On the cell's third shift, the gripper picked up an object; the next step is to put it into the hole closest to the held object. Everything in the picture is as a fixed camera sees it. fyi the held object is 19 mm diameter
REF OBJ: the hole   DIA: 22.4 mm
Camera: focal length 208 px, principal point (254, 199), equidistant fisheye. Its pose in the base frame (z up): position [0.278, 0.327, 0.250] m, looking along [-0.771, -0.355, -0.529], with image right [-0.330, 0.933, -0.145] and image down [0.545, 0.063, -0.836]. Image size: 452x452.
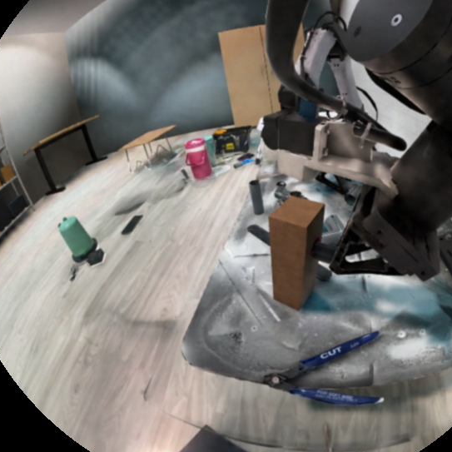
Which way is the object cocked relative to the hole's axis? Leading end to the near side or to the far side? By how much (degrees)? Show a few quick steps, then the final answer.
If it were straight, the object would be seen about 76° from end-on
It's seen about 71° from end-on
Its rear end leans 76 - 71 = 5° to the near side, so its leading end points to the far side
=> far side, 5°
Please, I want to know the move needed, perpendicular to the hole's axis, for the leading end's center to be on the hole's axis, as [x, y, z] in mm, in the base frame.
[-0.9, 0.3, 3.9]
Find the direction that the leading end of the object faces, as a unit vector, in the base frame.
[-0.31, -0.95, -0.09]
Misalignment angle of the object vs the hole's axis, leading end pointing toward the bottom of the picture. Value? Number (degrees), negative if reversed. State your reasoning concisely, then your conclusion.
Leading end at (315, 250)
20 mm back along its center line: (332, 255)
If it were straight, that would be at (333, 256)
The difference has a component of 0.7 px toward the top of the picture
At about 0.99 px/mm, that's 0.7 / 0.99 = 0.7 mm
Its rear end leans asin(0.7 / 20) = 2° that way, so its leading end points toward the bottom of the picture
=> +2
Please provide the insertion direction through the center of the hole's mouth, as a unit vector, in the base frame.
[-0.29, -0.96, 0.00]
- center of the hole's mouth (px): (315, 247)
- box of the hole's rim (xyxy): [310, 236, 319, 257]
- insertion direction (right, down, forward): [-0.80, -0.22, 0.56]
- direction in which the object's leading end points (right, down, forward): [-0.76, -0.16, 0.62]
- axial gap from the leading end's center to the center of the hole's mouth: 0.7 mm
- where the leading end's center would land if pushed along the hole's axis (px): (314, 250)
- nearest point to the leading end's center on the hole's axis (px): (315, 247)
